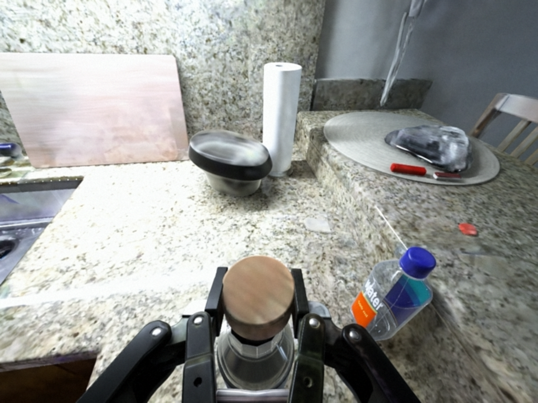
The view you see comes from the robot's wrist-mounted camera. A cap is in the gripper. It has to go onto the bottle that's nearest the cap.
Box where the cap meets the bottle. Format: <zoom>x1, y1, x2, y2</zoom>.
<zoom>180, 230, 330, 380</zoom>
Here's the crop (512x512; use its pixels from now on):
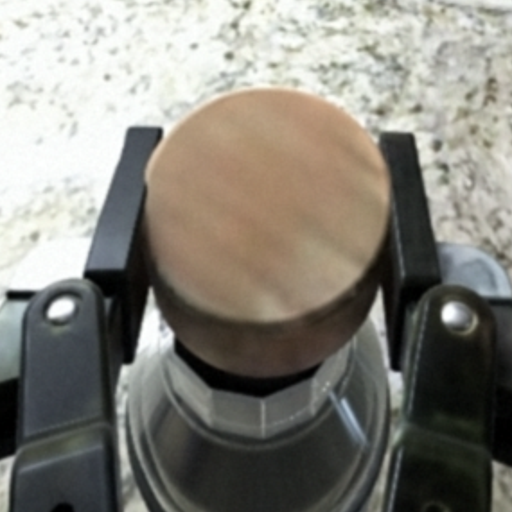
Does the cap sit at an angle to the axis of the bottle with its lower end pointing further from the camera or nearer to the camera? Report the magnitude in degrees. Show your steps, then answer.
If it were straight, the cap would be seen about 25° from end-on
It's seen about 24° from end-on
Its rear end leans 25 - 24 = 1° nearer to the camera, so its lower end points further from the camera
Answer: further, 1°
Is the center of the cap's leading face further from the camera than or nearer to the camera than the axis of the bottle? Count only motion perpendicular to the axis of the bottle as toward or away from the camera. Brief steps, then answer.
Lower end at [267, 247], bottle at [256, 291]
Gap along the axis ≈ 6.8 mm
Pushed straight on, it lands at [267, 263]
Its miss has a component of 27.7 px further from the camera
Scale that way ≈ 5.02 px/mm
Offset = 27.7 / 5.02 = 5.5 mm
Answer: further
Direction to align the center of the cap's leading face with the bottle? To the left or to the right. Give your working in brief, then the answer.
Lower end at [267, 247], bottle at [256, 291]
Gap along the axis ≈ 6.8 mm
Pushed straight on, it lands at [267, 263]
Its miss has a component of 11.0 px to the right
Scale that way ≈ 4.91 px/mm
Offset = 11.0 / 4.91 = 2.2 mm
Answer: left
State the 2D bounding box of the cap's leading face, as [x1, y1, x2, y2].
[149, 144, 383, 378]
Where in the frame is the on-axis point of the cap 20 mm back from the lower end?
[267, 199]
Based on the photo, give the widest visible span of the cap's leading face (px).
237 px
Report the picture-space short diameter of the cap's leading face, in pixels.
231 px
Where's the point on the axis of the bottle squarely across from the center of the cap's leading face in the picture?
[255, 276]
